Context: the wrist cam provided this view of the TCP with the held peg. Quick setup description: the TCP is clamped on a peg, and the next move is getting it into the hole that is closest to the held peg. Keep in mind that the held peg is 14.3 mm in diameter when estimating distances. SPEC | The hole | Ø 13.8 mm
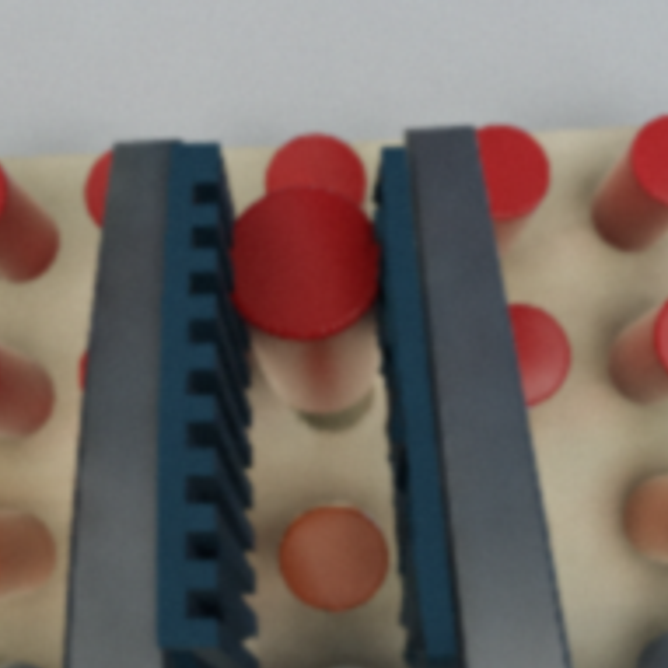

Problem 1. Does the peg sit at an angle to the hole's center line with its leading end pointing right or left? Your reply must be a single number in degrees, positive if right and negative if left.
+0.3
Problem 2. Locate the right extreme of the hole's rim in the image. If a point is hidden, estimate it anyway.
(373, 389)
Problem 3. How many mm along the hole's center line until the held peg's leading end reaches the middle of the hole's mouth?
Can't tell exactly when looking along the axis: roughly 34 to 52 mm. A side view would help.
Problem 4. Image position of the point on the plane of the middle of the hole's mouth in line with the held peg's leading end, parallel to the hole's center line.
(331, 388)
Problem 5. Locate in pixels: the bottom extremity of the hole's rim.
(329, 431)
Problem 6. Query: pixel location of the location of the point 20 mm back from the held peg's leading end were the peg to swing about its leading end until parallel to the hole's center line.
(314, 333)
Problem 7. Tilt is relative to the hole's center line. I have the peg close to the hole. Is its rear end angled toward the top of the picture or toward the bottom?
Top
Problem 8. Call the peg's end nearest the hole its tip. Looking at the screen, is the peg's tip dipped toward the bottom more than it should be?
Yes
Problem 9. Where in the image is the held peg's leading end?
(321, 358)
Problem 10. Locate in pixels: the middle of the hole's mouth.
(329, 388)
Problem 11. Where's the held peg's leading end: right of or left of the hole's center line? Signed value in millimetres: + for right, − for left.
0
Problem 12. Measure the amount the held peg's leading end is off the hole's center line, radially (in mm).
0
